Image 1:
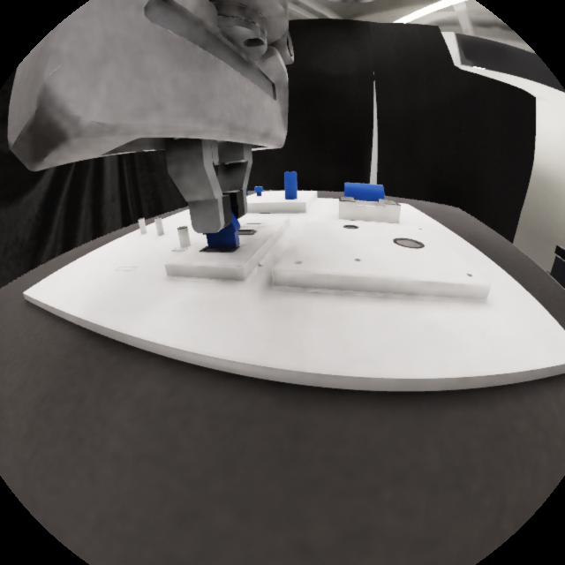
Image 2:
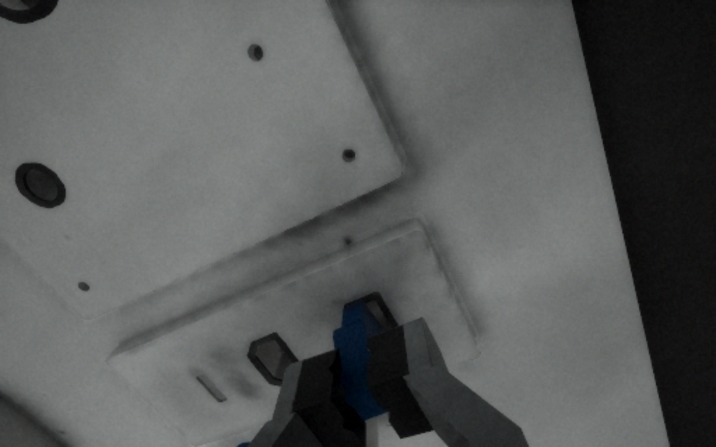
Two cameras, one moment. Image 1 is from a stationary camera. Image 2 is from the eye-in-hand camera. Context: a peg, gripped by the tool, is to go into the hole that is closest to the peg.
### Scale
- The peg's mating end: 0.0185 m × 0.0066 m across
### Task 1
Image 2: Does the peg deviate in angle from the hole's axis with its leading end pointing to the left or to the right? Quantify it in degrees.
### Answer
left, 1°
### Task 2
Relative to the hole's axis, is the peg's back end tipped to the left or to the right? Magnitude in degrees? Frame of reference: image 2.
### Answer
right, 1°
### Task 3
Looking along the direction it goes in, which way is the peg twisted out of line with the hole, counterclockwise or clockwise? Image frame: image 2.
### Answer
It's twisted 4° counterclockwise out of line.
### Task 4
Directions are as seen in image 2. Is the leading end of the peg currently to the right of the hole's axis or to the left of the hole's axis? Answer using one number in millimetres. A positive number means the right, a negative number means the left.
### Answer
-2.9
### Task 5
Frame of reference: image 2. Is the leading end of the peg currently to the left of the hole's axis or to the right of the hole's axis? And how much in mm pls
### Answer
left, 2.9 mm
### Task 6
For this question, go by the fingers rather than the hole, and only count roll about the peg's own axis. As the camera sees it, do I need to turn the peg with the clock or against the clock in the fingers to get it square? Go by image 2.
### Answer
with
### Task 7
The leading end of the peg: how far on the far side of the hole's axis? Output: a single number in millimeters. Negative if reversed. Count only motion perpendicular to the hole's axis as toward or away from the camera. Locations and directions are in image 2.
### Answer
-1.6
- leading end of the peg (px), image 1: [224, 246]
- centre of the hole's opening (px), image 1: [219, 248]
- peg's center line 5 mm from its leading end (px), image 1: [222, 238]
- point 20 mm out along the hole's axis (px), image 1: [214, 216]
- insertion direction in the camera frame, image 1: [0.04, 0.89, 0.46]
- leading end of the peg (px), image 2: [368, 324]
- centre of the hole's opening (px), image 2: [377, 327]
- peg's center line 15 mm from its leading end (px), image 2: [368, 364]
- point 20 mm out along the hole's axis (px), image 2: [378, 381]
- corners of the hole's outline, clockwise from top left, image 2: [352, 308], [375, 299], [401, 345], [380, 352]
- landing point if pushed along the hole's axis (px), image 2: [368, 322]
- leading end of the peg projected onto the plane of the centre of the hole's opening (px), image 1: [224, 247]
